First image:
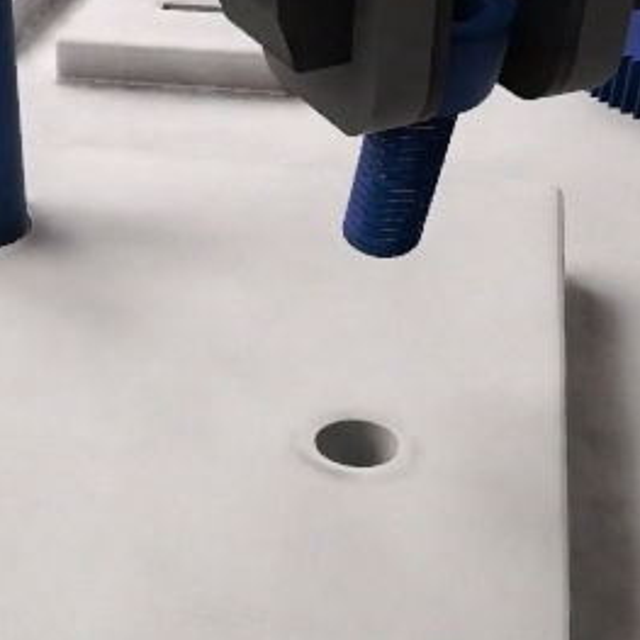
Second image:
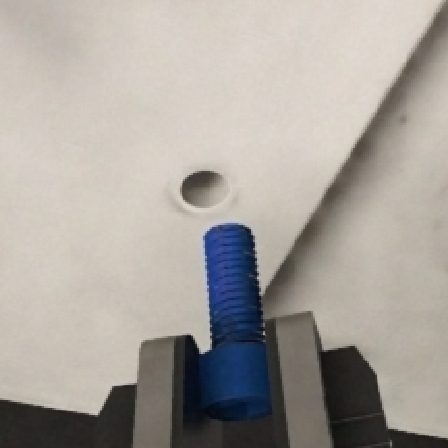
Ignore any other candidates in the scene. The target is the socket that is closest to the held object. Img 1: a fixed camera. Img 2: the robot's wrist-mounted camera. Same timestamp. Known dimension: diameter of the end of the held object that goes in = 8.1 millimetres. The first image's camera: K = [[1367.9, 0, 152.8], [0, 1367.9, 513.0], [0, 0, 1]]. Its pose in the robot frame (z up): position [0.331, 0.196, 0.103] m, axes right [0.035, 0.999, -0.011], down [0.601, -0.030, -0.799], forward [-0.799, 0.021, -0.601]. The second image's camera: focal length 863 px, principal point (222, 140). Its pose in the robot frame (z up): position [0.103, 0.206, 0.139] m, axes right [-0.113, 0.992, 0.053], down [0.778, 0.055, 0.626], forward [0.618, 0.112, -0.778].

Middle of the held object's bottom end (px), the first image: (380, 233)
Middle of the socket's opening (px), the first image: (357, 442)
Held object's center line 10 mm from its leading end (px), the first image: (401, 158)
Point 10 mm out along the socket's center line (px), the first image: (365, 361)
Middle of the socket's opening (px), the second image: (205, 190)
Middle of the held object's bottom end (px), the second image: (228, 235)
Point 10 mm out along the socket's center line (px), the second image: (207, 228)
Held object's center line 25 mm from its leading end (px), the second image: (242, 389)
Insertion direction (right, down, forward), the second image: [-0.05, -0.63, 0.78]
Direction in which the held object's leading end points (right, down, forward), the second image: [-0.08, -0.84, 0.54]
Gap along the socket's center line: 20 mm
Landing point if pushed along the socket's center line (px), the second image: (221, 155)
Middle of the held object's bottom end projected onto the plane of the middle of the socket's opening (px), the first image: (364, 398)
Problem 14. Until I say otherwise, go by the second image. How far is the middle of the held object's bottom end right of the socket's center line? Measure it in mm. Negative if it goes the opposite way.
+3
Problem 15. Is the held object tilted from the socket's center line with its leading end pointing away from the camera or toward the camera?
Toward
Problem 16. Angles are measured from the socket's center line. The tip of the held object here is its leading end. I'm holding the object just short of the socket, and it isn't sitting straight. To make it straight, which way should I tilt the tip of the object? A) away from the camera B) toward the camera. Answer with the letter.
A
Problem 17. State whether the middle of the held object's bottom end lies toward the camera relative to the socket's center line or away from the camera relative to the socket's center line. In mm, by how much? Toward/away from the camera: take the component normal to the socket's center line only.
Toward, 8 mm
